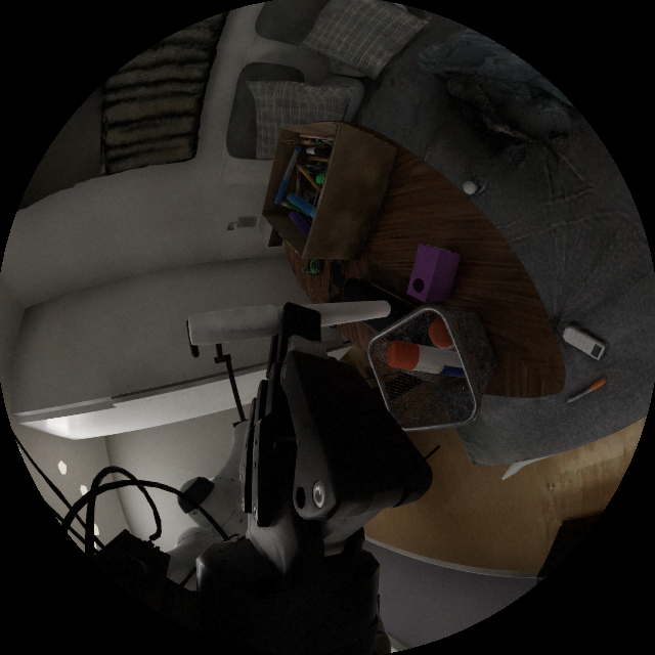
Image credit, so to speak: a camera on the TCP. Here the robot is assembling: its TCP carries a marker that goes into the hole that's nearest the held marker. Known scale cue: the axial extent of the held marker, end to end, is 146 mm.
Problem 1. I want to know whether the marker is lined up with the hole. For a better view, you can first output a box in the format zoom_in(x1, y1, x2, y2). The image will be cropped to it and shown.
zoom_in(300, 240, 460, 400)
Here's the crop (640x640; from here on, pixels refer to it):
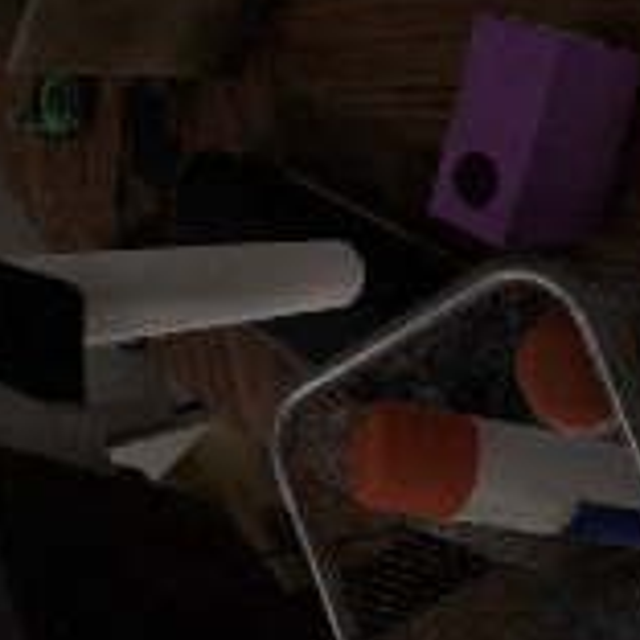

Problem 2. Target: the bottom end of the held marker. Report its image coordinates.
(340, 272)

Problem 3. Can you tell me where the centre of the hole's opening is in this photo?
(475, 180)

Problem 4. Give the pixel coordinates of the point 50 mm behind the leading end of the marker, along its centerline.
(160, 291)

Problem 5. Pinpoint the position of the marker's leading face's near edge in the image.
(366, 271)

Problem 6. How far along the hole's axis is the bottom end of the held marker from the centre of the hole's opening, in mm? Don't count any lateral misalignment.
65.5 mm

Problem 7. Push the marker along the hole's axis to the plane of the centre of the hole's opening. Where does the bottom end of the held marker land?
(507, 250)

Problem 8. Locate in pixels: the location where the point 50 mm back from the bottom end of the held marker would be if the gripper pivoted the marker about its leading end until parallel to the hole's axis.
(144, 300)

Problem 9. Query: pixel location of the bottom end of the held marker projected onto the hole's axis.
(303, 186)

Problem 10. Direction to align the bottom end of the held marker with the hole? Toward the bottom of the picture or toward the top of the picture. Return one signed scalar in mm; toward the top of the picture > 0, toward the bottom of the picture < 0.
18.9

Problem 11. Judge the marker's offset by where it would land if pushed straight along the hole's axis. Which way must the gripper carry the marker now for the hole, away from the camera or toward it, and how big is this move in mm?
Away from the camera, 8.2 mm.

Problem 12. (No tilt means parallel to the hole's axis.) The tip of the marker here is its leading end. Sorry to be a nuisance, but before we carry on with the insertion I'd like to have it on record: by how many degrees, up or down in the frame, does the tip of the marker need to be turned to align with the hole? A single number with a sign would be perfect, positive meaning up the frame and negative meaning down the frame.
+2°

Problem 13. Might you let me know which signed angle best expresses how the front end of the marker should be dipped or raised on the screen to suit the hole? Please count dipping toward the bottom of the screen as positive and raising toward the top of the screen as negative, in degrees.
-2°

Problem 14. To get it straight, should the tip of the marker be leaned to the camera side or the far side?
Lean it 5° to the camera side.
